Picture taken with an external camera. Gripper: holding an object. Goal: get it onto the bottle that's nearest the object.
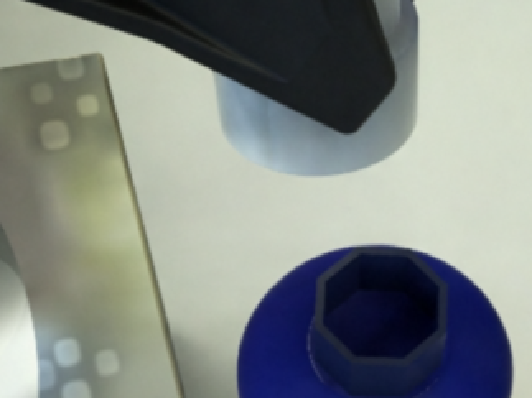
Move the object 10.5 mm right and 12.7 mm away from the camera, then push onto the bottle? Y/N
No. That move goes the wrong way. Swing the object's rear end 3° right and 16° towards the camera, pivoting on its leading end. Move the object 10.5 mm right and 12.7 mm towards the camera. Then guide it straight on.
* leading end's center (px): (319, 113)
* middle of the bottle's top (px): (381, 305)
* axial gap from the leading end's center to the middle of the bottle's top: 37.4 mm
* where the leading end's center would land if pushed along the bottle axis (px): (321, 237)
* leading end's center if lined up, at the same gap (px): (389, 189)
